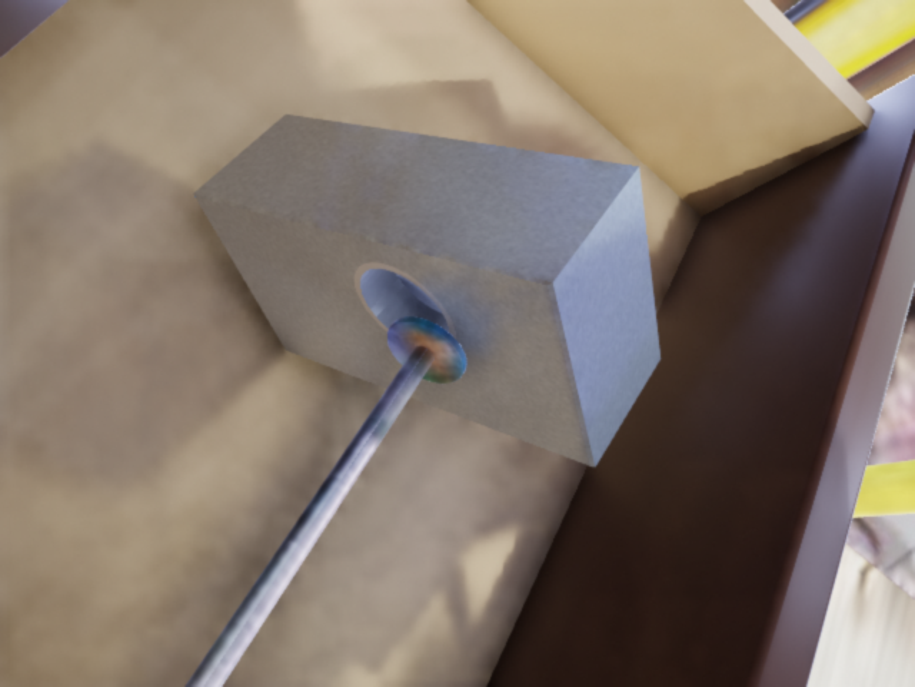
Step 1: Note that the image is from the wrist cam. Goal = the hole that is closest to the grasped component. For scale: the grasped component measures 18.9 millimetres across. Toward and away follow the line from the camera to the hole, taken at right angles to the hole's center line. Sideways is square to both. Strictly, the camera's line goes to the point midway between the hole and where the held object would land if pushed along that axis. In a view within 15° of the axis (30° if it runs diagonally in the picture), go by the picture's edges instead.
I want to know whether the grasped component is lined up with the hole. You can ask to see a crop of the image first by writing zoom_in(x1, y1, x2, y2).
zoom_in(180, 227, 640, 687)
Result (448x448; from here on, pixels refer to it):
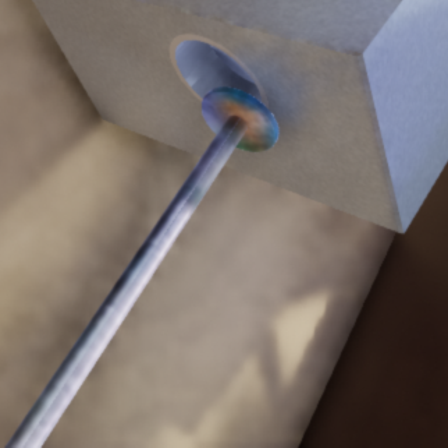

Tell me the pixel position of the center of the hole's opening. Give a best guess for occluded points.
(218, 80)

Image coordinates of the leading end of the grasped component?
(241, 117)

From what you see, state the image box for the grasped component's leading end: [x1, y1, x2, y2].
[204, 85, 279, 147]

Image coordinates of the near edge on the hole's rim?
(234, 59)

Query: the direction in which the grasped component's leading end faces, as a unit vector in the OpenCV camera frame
[0.44, -0.68, 0.58]

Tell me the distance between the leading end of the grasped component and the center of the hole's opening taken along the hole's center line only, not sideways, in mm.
4.9

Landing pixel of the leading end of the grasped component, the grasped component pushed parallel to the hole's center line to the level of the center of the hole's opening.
(253, 102)

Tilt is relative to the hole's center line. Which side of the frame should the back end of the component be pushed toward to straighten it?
Left

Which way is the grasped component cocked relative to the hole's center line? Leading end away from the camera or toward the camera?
Away

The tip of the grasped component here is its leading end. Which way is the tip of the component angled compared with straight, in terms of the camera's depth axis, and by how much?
Away from the camera, 8°

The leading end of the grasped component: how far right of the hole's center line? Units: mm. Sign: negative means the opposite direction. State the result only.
9.4

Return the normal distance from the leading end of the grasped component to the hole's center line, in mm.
9.9
